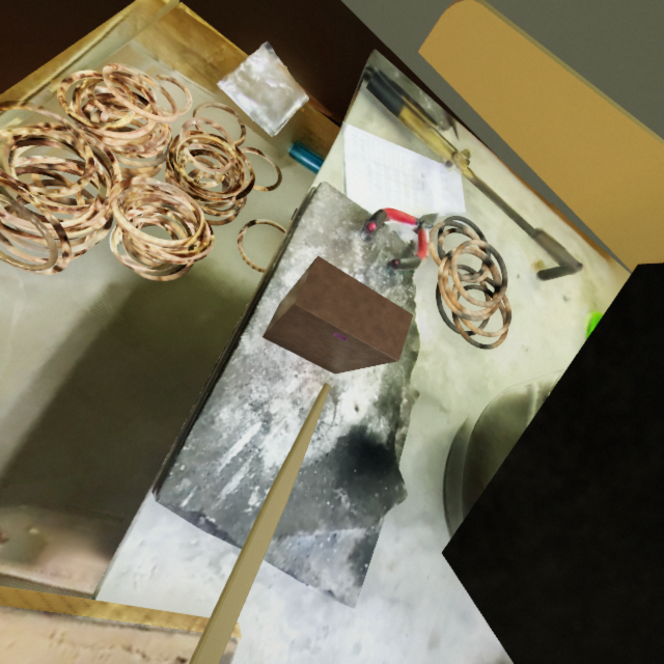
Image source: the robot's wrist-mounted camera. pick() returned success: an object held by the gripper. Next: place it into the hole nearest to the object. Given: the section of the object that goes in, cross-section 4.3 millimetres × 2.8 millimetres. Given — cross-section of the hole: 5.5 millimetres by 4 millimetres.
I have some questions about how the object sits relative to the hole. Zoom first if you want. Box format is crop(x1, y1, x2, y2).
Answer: crop(250, 320, 410, 480)
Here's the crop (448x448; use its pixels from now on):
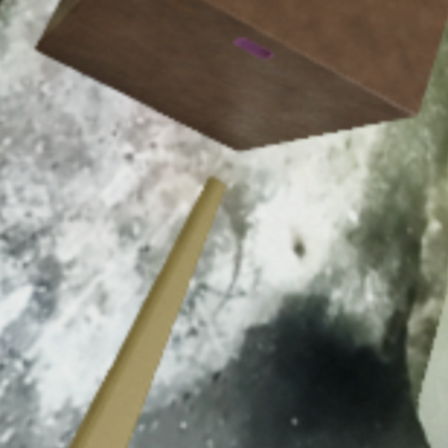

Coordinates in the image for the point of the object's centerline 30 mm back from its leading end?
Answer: (122, 394)

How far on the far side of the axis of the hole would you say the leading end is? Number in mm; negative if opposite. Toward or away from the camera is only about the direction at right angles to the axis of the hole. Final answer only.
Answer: -6.9

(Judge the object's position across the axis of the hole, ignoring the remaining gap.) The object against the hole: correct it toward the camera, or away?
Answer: away

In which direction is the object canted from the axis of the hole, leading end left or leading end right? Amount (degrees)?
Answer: Right, 2.5 deg

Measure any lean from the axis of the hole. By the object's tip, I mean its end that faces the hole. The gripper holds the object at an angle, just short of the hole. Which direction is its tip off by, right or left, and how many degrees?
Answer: Right, 2.5 degrees

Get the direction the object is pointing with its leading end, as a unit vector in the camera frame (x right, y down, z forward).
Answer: [0.39, -0.82, 0.42]

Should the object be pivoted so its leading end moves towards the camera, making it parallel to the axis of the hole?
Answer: Yes

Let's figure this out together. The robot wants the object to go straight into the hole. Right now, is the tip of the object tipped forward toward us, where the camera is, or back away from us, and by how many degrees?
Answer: Back away from us, 3.9 degrees.

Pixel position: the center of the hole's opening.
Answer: (253, 48)

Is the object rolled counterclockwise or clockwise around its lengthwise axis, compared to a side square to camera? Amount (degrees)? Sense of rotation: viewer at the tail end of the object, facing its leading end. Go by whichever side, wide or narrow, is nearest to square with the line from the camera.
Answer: Hard to tell from this view: probably between 37.0 deg clockwise and 8.0 deg counterclockwise. I'd look again from closer, or from another side.

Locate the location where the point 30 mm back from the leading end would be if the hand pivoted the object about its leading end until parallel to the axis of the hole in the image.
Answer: (132, 398)

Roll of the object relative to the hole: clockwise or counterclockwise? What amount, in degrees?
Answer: Unclear from this view: somewhere between 17.0 deg clockwise and 27.0 deg counterclockwise. I'd look again from closer, or from another side.

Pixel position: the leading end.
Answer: (217, 181)

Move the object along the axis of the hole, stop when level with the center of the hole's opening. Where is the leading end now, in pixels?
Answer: (273, 38)

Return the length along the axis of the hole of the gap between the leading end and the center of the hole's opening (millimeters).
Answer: 23.3 mm
